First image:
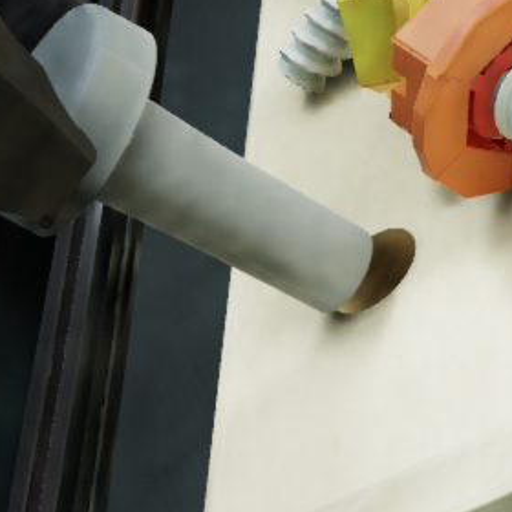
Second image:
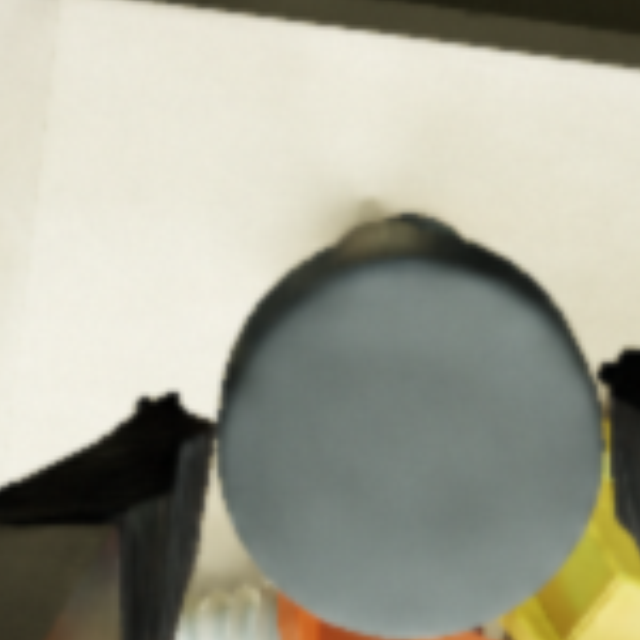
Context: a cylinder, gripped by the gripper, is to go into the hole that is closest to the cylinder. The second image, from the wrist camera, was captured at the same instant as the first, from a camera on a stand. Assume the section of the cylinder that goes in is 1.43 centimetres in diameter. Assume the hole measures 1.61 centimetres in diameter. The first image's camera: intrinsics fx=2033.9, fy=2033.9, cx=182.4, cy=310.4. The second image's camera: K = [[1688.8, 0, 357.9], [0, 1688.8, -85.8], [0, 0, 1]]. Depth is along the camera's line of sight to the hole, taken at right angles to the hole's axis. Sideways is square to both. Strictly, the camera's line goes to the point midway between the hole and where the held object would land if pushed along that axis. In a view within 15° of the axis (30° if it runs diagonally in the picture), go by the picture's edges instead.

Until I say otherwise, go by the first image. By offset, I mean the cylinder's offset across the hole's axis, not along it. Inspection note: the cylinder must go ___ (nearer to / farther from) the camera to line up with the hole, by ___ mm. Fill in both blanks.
Farther from, 2.1 mm
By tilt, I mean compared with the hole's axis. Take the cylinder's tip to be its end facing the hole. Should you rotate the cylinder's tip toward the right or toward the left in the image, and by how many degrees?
Toward the left, 14.5°
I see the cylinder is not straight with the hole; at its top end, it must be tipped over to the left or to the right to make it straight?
It must be tipped to the right.
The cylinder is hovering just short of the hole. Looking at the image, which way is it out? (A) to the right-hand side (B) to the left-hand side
B
